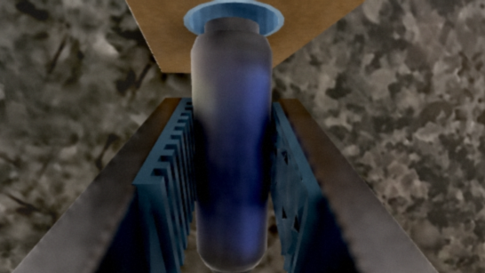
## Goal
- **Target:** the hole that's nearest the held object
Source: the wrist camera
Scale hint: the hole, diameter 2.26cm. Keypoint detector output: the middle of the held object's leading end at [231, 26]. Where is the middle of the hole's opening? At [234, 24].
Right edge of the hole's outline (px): [278, 24]
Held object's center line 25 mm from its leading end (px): [232, 125]
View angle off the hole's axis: 68.7 degrees
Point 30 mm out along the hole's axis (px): [236, 141]

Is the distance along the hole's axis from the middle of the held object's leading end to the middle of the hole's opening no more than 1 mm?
Yes
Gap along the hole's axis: 0.5 mm
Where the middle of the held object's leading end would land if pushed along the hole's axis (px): [231, 24]
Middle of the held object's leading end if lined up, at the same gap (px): [234, 26]

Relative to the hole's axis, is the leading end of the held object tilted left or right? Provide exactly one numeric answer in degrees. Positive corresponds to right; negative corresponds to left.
+1.1

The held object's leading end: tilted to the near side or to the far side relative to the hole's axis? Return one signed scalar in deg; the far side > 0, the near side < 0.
-3.9

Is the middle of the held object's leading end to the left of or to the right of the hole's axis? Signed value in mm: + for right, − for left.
-0.6
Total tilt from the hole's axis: 4.1 degrees
